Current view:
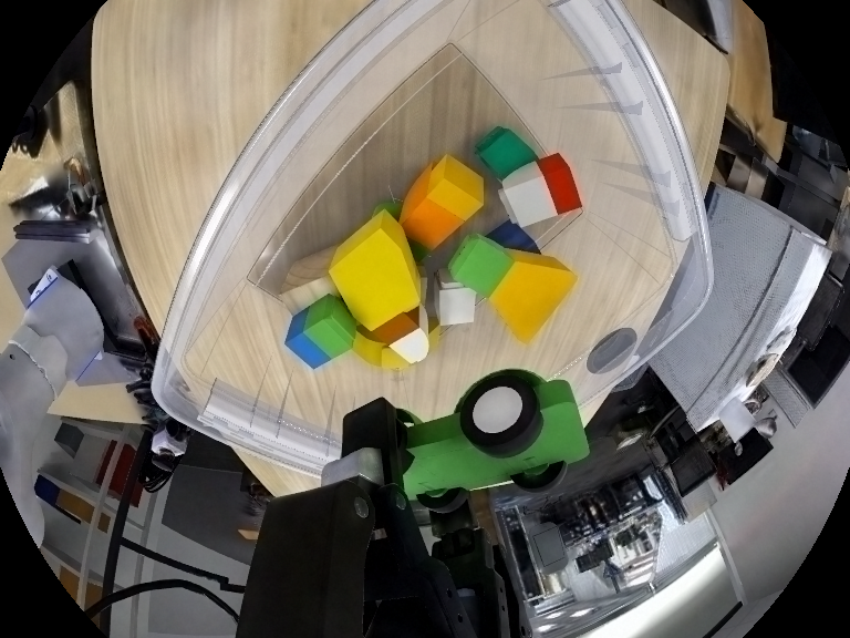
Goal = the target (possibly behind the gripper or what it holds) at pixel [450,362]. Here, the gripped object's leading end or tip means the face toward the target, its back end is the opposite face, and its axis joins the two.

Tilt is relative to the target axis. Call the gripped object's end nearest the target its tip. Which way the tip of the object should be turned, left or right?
It should be turned to the left.
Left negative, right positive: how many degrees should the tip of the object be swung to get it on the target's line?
-9.0°
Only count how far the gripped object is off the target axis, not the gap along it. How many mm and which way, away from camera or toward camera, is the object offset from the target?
9.9 mm away from the camera.
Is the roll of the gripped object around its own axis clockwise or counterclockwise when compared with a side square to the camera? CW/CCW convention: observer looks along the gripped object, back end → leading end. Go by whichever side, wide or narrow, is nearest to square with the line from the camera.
Counterclockwise
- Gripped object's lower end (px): (464, 421)
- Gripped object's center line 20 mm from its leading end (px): (466, 463)
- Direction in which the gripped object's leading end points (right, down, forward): [0.02, -0.64, 0.77]
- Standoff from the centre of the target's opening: 27.1 mm
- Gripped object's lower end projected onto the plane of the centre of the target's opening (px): (452, 376)
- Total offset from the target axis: 9.9 mm
